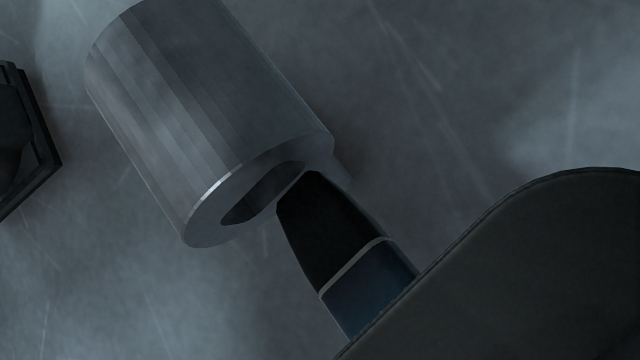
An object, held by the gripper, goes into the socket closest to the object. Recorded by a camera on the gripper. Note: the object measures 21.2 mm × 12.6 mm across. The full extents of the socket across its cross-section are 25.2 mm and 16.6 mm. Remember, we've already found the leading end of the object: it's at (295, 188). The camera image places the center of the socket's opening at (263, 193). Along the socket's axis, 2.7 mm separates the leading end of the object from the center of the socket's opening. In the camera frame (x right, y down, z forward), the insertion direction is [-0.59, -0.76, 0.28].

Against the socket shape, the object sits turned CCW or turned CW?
CW

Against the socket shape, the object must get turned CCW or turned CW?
CCW

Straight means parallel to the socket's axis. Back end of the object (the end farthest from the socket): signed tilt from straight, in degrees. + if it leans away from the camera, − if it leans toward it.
-12.9°

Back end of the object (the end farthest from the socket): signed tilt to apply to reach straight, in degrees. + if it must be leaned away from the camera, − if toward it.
12.9°

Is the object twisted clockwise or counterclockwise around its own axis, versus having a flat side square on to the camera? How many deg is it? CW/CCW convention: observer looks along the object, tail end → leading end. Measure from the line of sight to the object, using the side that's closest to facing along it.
Counterclockwise, 18.9°

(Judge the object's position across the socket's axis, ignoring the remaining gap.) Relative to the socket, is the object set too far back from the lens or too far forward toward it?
Too far back from the lens, 3.8 mm.

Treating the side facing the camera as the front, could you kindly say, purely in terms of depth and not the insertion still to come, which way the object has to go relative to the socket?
Toward the front

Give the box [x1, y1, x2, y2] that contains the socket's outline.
[220, 160, 305, 225]

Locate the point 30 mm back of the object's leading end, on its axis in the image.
(364, 278)

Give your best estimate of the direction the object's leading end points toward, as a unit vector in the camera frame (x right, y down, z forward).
[-0.55, -0.68, 0.49]

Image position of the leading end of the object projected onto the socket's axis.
(269, 202)

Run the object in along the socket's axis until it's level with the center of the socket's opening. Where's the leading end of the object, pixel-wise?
(289, 180)

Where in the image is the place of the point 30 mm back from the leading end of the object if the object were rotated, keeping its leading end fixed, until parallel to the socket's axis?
(366, 282)

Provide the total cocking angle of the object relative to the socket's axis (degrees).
12.9°
